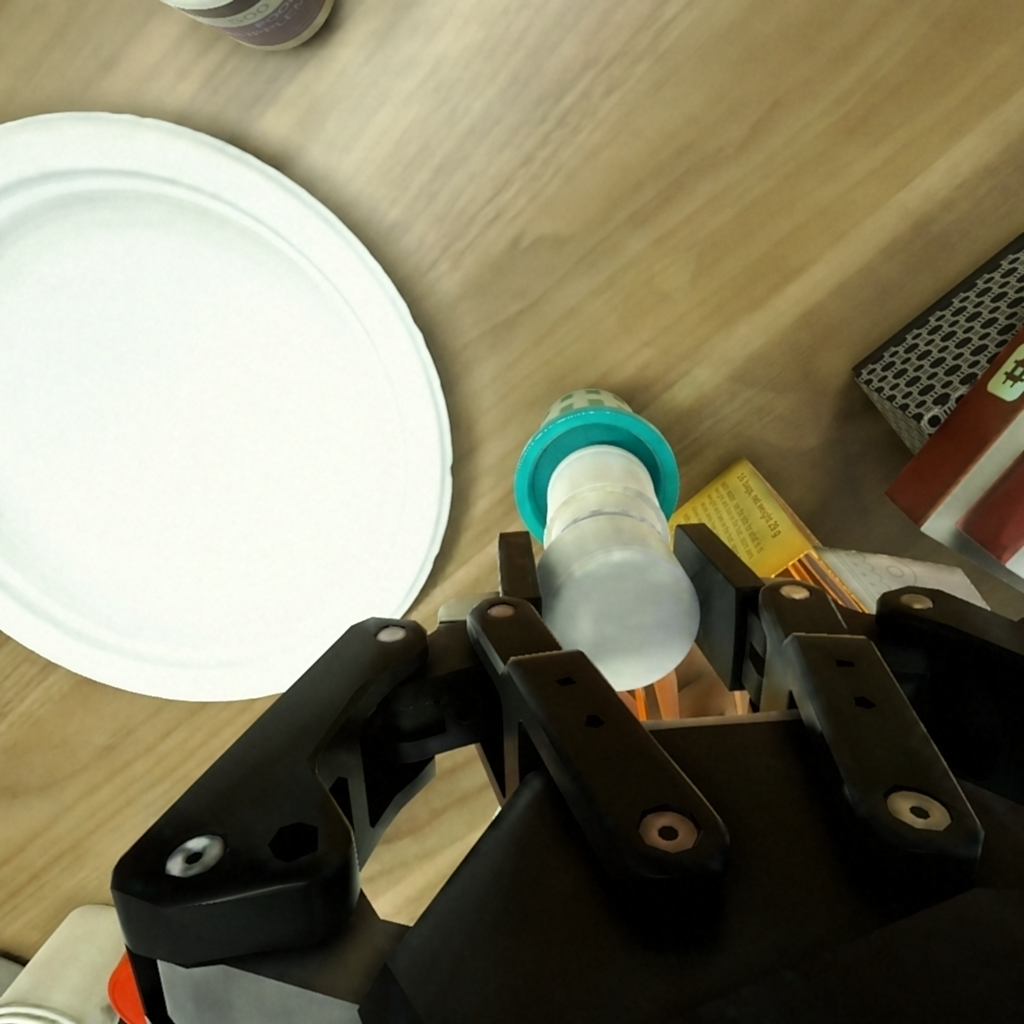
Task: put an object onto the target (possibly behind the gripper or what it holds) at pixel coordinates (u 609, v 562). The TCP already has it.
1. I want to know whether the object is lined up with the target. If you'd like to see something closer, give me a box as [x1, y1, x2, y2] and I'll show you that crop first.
[520, 420, 770, 670]
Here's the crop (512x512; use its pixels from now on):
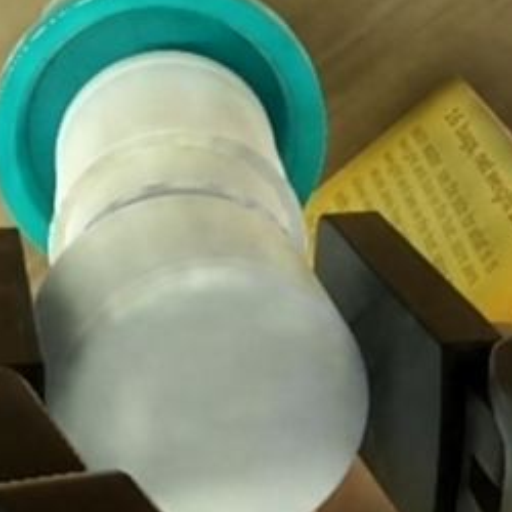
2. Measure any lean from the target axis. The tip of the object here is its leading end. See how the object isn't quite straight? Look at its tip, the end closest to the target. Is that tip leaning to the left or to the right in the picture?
Left
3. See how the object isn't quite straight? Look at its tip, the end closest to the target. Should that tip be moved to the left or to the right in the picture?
Right
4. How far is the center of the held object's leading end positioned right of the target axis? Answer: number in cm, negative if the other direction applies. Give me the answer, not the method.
-0.17
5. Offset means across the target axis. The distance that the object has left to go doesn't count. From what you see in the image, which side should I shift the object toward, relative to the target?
The right
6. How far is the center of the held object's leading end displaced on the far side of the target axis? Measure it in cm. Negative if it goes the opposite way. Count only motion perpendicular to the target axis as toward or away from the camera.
-0.47
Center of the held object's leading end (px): [174, 332]
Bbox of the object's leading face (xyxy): [29, 194, 319, 460]
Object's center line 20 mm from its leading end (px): [213, 421]
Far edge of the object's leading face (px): [194, 457]
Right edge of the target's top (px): [305, 274]
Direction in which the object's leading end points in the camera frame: [-0.07, -0.35, 0.93]
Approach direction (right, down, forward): [0.05, -0.38, 0.92]
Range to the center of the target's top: 19.0 cm
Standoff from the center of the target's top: 1.87 cm
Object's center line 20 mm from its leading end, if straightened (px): [188, 427]
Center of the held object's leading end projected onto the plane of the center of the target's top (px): [164, 259]
